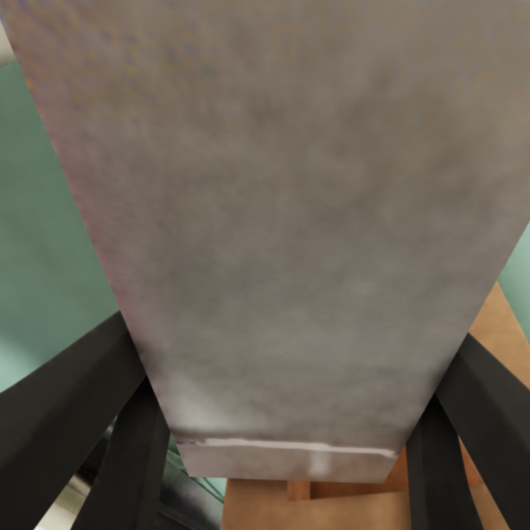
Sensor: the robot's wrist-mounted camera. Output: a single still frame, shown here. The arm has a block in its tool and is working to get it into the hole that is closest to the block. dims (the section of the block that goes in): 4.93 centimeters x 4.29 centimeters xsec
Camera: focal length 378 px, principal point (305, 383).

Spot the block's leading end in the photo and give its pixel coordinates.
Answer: (290, 409)
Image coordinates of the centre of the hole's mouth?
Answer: (373, 419)
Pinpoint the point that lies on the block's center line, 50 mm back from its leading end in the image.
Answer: (291, 256)
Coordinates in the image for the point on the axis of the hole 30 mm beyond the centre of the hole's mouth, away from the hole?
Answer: (363, 348)
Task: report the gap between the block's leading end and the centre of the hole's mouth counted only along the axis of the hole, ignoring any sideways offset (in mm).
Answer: 7.3 mm
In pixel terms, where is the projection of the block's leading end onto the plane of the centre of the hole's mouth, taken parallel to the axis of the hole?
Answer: (296, 422)
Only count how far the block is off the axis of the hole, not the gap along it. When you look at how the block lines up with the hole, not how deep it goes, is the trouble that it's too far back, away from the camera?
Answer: Yes
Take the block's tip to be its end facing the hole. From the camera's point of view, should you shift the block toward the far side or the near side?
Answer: The near side
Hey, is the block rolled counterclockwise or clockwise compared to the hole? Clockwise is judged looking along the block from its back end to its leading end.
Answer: Clockwise
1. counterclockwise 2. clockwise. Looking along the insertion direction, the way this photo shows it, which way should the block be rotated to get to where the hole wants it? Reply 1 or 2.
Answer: 1
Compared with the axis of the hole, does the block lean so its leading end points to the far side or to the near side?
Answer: Far side
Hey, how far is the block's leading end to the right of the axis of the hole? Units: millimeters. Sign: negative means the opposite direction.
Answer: -21.9
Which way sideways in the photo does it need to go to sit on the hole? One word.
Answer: right
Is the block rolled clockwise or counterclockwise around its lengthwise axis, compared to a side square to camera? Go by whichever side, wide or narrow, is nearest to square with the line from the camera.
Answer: Clockwise
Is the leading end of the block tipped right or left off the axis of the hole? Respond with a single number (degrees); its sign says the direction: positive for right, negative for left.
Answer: -14
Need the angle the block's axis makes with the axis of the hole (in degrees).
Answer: 14°
